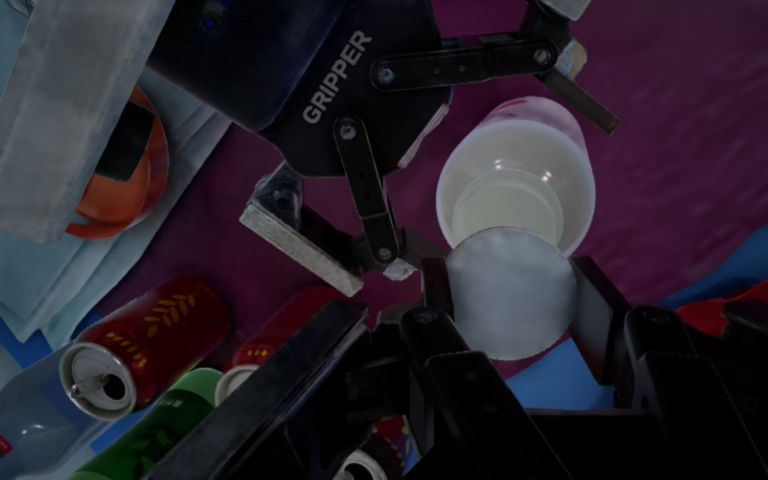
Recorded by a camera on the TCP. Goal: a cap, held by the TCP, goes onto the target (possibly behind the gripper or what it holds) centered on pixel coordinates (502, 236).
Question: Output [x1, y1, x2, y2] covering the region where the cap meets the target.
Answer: [340, 100, 640, 400]
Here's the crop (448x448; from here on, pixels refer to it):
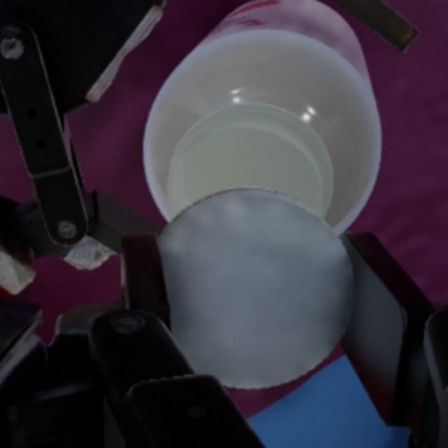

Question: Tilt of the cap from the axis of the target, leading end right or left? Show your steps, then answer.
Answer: Leading end at (243, 279)
10 mm back along its center line: (251, 295)
If it were straight, that would be at (240, 299)
The difference has a component of 10.0 px right
At about 5.29 px/mm, that's 10.0 / 5.29 = 1.9 mm
Its back end leans asin(1.9 / 10) = 11° that way, so its leading end points left
Final answer: left

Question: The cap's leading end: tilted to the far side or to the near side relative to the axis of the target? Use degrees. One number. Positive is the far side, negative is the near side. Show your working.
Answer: Leading end at (243, 279)
10 mm back along its center line: (251, 295)
If it were straight, that would be at (240, 299)
The difference has a component of 6.2 px to the near side
At about 4.71 px/mm, that's 6.2 / 4.71 = 1.3 mm
Its back end leans asin(1.3 / 10) = 7° that way, so its leading end points to the far side
Final answer: +7

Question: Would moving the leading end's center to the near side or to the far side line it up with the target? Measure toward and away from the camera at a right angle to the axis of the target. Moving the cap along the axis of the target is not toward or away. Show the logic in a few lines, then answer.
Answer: Leading end at (243, 279), target at (243, 203)
Gap along the axis ≈ 23.5 mm
Pushed straight on, it lands at (250, 240)
Its miss has a component of 35.0 px to the far side
Scale that way ≈ 4.1 px/mm
Offset = 35.0 / 4.1 = 8.5 mm
Final answer: near side
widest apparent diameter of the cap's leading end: 195 px
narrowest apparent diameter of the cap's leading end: 182 px
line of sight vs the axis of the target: 18 degrees
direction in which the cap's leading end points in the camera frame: [0.06, -0.21, 0.97]
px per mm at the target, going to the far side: 4.2
